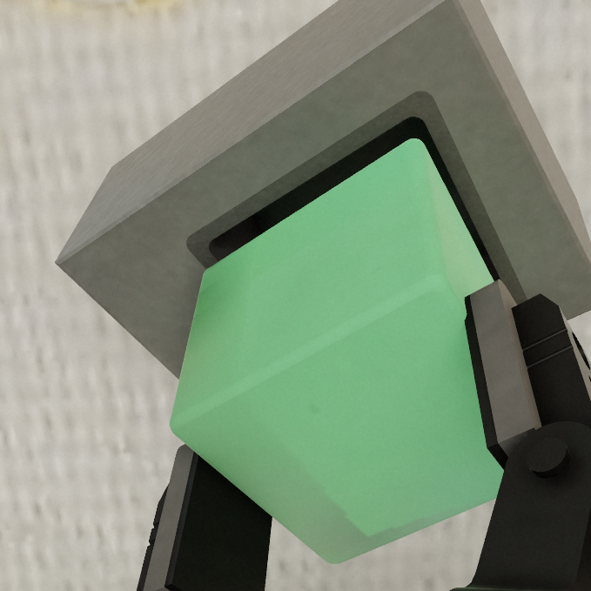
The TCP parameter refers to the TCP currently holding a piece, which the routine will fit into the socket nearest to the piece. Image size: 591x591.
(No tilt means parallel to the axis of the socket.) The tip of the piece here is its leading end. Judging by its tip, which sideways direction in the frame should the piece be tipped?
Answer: Right

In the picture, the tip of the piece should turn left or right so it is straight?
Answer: right
